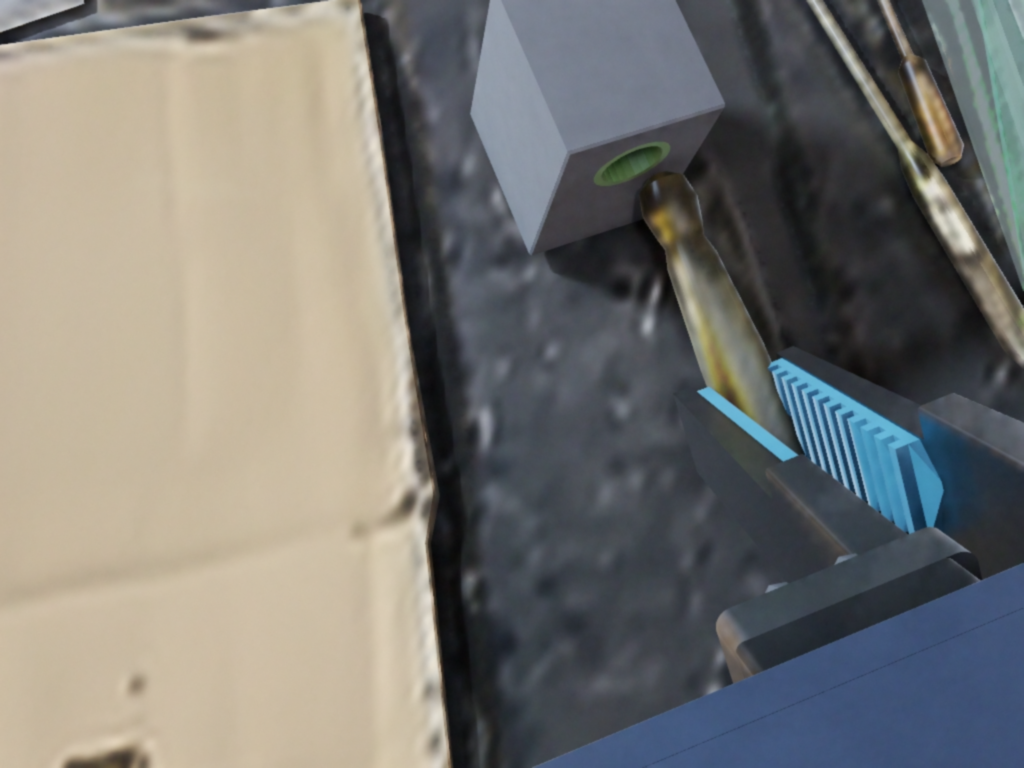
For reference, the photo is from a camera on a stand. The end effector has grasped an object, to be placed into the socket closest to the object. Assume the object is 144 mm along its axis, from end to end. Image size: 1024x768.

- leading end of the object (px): [658, 176]
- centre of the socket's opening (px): [631, 164]
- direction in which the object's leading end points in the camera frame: [-0.33, -0.93, 0.17]
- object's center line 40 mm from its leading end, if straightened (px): [744, 364]
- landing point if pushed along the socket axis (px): [656, 171]
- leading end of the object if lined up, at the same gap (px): [634, 170]
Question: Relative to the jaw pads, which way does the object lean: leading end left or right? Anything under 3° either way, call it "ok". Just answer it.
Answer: ok
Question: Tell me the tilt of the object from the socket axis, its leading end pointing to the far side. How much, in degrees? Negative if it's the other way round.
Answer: -1
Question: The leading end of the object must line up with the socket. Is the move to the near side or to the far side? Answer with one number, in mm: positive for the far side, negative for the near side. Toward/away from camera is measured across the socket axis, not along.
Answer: -9
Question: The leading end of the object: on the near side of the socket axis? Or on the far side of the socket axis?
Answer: far side
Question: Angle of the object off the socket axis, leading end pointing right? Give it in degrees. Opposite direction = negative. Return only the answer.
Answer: 3
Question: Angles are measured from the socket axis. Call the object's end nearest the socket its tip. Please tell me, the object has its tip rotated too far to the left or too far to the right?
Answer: Too far to the right.
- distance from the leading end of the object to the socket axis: 10 mm
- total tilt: 3°
